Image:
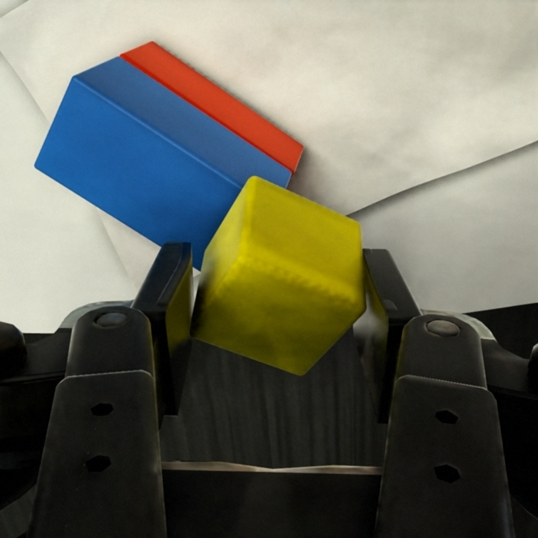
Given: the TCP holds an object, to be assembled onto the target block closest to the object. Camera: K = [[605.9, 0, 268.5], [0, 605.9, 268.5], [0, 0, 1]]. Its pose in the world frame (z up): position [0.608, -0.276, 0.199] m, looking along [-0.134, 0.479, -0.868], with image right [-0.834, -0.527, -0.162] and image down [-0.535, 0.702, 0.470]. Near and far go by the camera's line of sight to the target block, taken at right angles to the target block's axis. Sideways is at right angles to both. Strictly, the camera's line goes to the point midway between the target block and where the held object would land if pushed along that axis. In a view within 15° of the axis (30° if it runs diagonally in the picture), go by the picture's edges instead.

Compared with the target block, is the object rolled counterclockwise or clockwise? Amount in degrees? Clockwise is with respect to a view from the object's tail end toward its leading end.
4° counterclockwise

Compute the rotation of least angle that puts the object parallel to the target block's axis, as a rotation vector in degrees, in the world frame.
[11, 13, 0]
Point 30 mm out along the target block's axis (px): (105, 239)

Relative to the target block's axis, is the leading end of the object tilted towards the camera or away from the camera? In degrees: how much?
11° towards

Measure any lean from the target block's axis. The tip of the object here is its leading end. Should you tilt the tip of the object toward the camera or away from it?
away

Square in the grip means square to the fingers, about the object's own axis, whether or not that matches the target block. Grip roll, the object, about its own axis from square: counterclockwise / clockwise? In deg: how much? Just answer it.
26° clockwise

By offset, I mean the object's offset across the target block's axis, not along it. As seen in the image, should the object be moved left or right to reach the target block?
Left

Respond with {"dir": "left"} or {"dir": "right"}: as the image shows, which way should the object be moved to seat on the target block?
{"dir": "left"}
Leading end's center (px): (280, 236)
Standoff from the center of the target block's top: 7.7 mm

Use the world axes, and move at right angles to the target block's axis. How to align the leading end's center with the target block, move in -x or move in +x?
+x

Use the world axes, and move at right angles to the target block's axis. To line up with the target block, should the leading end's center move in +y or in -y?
+y
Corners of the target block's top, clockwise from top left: (71, 73), (279, 210), (223, 288), (30, 167)
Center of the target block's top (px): (152, 188)

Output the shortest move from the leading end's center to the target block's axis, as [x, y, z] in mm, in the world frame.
[32.6, 12.1, 0.0]

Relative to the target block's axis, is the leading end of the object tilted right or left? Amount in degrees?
13° left

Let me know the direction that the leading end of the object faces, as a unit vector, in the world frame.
[0.23, -0.18, -0.96]
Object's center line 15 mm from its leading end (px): (277, 281)
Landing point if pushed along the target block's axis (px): (285, 223)

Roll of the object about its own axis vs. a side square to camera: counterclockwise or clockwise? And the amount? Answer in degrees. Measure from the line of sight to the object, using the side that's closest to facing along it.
25° clockwise
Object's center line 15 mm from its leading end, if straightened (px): (270, 265)
